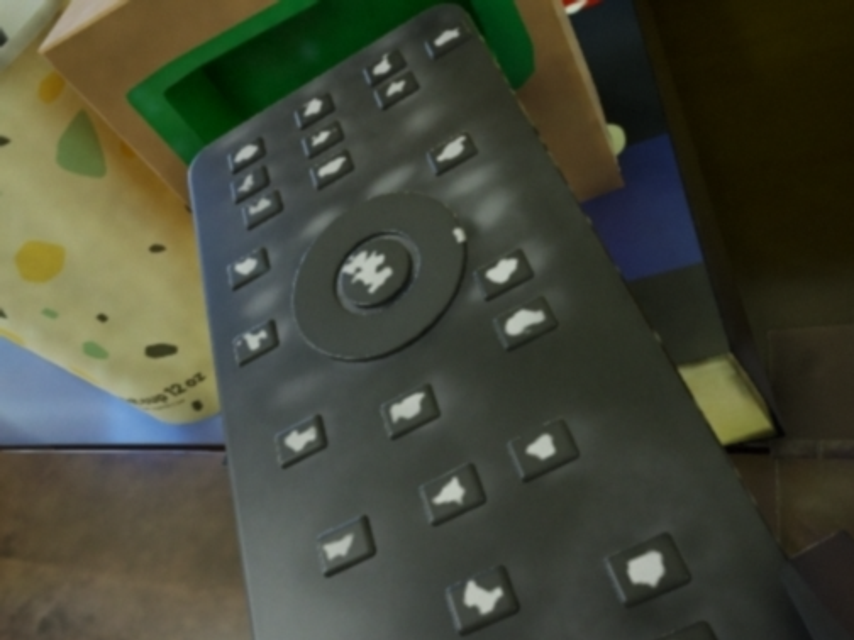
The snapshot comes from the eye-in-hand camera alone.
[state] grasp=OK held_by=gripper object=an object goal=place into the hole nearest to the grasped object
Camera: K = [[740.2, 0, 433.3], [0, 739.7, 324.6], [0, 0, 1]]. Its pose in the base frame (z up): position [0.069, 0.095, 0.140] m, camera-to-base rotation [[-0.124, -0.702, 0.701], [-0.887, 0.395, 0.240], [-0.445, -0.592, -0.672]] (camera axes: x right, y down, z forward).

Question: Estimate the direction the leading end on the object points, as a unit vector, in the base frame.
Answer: [0.98, 0.09, 0.19]
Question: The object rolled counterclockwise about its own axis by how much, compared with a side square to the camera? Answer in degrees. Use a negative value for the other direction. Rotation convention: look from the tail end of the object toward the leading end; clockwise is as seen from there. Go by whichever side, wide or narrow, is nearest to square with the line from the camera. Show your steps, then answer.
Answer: Across its leading end, its midline runs from (230, 189) to (468, 46)
Square to the camera, that would run from (212, 165) to (477, 74)
So it's rolled about 15° counterclockwise
Final answer: 15
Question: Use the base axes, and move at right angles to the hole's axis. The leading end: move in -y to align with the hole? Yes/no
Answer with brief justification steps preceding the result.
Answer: Move right ≈ -3.5 mm, along [-0.10, -0.78, -0.62]
Move away from the camera ≈ -2.9 mm, along [0.08, 0.62, -0.78]
y: -3.5 × -0.78 + -2.9 × 0.62 = 0.9 mm
Final answer: No
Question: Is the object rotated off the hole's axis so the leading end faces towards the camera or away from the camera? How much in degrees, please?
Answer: 1° towards
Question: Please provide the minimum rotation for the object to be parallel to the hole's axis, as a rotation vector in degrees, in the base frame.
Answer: [1, 11, -12]
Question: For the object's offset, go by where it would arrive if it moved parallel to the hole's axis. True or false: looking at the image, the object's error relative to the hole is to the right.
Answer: True
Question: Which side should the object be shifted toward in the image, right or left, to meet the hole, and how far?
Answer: Left, 3.5 mm
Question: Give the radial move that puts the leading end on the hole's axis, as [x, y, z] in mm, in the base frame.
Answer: [0.1, 0.9, 4.5]
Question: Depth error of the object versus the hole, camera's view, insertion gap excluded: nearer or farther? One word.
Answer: farther
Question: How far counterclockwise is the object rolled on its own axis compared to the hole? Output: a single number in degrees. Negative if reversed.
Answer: -1
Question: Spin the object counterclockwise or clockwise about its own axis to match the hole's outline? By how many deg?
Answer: 1° counterclockwise
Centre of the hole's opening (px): (331, 83)
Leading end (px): (345, 120)
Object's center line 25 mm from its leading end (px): (376, 209)
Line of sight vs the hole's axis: 31°
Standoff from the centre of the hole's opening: 7.0 mm
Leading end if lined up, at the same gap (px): (328, 103)
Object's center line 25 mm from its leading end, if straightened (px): (335, 204)
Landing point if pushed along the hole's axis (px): (347, 100)
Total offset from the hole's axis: 4.6 mm
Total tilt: 16°
